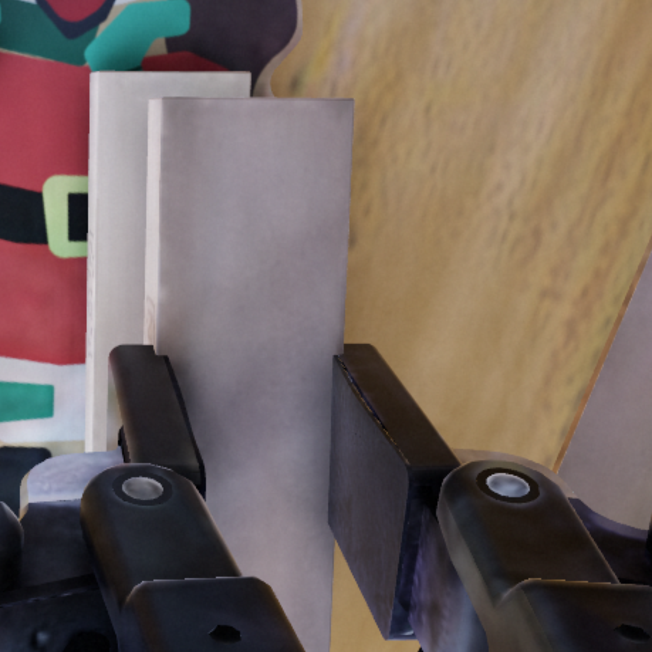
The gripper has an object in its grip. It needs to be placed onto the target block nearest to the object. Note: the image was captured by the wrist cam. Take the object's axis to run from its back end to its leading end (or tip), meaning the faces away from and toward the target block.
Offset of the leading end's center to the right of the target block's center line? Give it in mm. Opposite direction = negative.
+4.4

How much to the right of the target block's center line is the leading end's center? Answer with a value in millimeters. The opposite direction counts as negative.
+4.4

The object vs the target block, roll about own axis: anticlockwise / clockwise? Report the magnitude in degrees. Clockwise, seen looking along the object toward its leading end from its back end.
0°

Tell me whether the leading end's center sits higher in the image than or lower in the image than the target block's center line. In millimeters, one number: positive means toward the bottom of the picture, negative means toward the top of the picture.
+4.2

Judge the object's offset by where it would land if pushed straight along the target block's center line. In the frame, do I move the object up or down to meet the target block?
up

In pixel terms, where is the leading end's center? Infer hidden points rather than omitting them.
(228, 375)

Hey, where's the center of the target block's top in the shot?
(168, 310)

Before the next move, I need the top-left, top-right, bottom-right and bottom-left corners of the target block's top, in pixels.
(96, 68), (254, 69), (236, 535), (88, 536)

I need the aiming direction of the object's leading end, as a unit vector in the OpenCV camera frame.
[-0.01, -0.15, 0.99]

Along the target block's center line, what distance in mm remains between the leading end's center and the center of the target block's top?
Unclear when looking along the axis: probably 20 to 41 mm. A look from the side would settle it.

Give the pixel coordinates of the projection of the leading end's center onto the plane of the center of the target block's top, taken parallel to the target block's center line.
(195, 335)

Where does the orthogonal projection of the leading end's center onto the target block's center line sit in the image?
(198, 346)

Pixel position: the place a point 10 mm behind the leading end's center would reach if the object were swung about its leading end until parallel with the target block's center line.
(243, 393)
